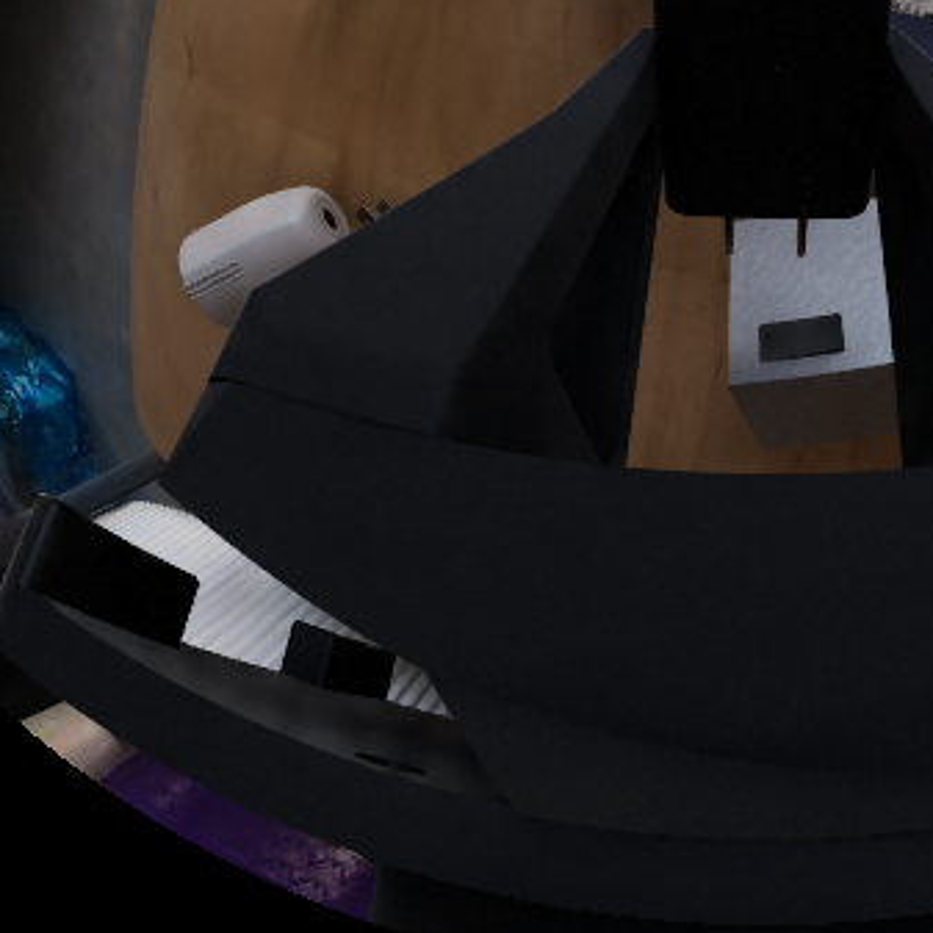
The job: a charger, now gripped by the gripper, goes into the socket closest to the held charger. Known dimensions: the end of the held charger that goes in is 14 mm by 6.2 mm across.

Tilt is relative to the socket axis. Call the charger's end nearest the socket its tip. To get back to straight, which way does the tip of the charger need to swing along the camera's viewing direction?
Away from the camera
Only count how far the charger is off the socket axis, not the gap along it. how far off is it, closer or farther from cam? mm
closer, 1.5 mm
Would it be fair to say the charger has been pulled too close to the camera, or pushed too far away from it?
pulled
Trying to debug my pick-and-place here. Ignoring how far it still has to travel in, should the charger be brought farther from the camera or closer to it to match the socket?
Farther
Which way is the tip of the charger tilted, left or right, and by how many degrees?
Left, 14 degrees
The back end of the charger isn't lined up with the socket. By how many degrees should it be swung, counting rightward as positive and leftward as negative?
-14°
